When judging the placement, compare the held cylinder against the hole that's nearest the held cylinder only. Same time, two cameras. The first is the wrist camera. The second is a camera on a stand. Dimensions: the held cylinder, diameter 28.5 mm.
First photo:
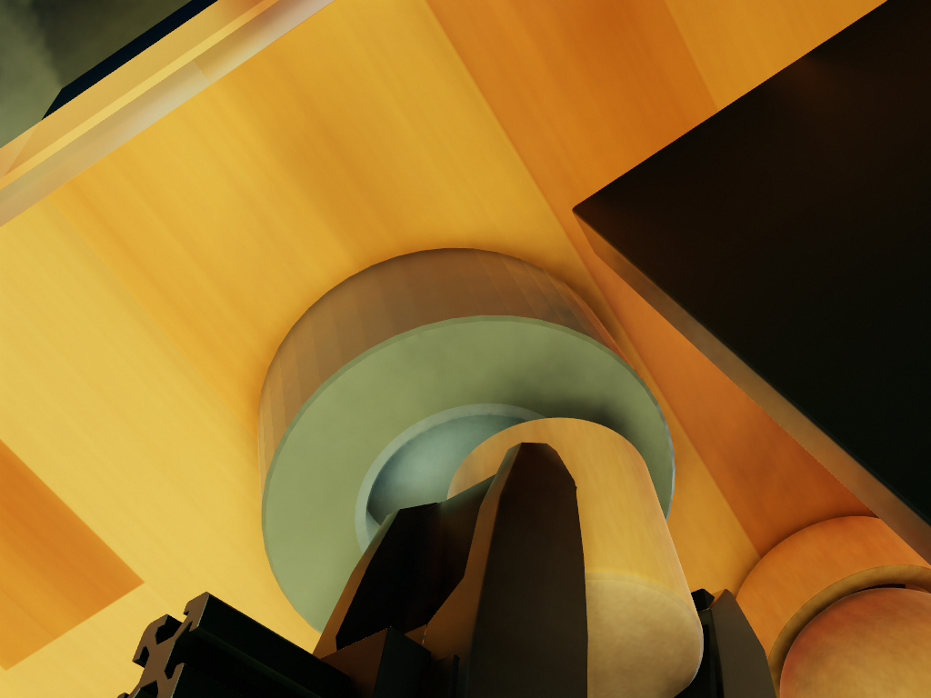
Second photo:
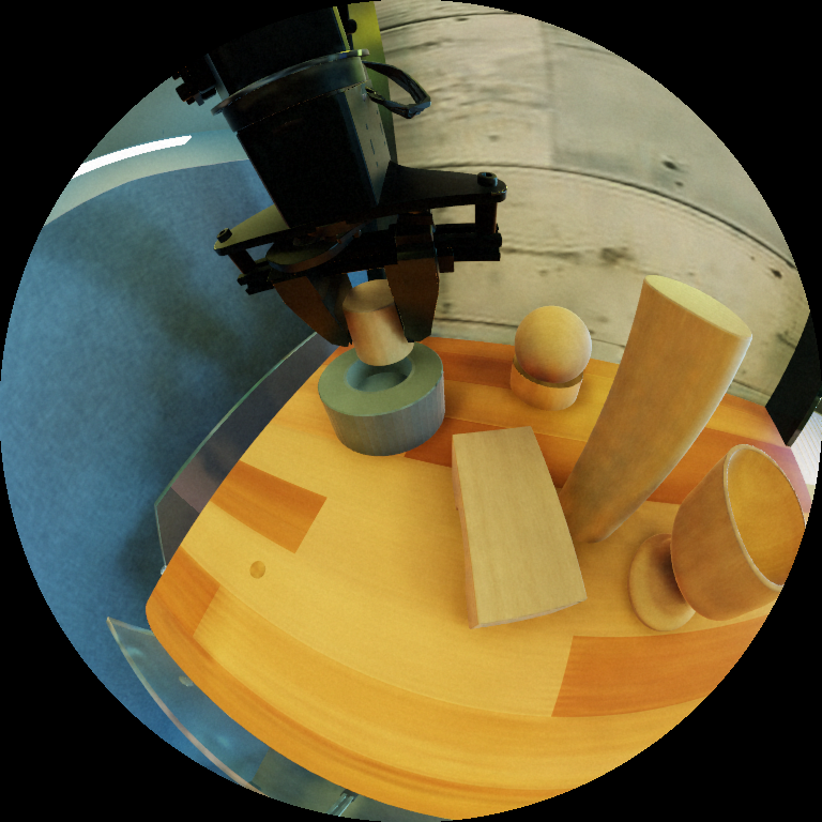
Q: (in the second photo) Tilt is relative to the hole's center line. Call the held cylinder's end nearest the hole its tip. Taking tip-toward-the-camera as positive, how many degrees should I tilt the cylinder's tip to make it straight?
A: 9 degrees

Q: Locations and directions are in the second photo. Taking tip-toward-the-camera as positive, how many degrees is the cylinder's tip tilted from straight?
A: -9 degrees

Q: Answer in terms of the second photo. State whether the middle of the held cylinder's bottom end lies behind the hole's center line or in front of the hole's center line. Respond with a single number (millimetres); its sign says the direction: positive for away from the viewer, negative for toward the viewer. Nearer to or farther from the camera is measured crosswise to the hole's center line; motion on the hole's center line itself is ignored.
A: 8.8

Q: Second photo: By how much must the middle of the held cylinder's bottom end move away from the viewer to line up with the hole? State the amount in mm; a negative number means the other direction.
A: -8.8

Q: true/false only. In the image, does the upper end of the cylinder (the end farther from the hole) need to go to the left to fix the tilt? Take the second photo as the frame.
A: false

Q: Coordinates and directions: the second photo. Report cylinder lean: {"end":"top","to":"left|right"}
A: {"end":"top","to":"left"}

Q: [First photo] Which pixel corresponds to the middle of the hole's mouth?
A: [475, 510]

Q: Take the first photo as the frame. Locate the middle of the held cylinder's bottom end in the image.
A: [549, 501]

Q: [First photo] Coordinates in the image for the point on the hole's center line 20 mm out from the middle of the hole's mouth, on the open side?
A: [506, 595]

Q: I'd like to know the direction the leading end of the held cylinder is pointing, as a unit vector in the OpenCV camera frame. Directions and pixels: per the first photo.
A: [-0.08, -0.53, 0.84]

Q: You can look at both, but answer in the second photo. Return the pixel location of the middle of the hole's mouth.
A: [378, 370]

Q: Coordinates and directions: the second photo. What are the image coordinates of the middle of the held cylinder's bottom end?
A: [385, 345]

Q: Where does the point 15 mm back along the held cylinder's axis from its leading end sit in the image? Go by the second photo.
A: [378, 320]

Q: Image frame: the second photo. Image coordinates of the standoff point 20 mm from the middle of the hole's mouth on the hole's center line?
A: [370, 333]

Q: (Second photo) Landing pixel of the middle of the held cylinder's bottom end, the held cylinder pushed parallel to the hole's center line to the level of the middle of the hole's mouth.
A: [387, 358]

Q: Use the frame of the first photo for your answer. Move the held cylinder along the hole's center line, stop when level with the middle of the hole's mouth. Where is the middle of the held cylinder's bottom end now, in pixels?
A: [535, 472]

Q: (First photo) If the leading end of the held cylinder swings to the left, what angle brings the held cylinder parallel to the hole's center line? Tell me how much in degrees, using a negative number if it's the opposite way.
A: 8
